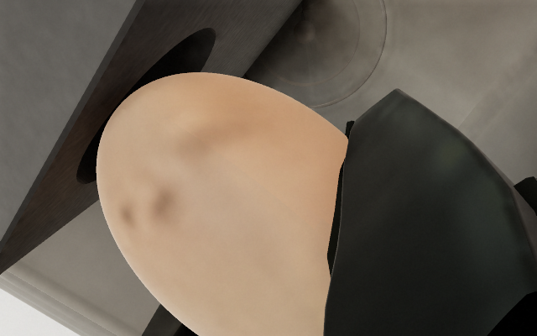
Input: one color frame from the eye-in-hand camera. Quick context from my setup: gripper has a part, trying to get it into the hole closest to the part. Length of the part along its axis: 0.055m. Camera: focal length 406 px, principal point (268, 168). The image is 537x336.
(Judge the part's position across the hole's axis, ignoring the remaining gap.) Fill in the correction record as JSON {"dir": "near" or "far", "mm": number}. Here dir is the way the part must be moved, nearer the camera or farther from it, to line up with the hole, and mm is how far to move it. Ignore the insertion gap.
{"dir": "far", "mm": 20.1}

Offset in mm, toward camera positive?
20.1 mm

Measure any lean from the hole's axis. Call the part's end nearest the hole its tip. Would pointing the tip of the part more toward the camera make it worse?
Yes

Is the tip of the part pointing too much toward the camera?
Yes
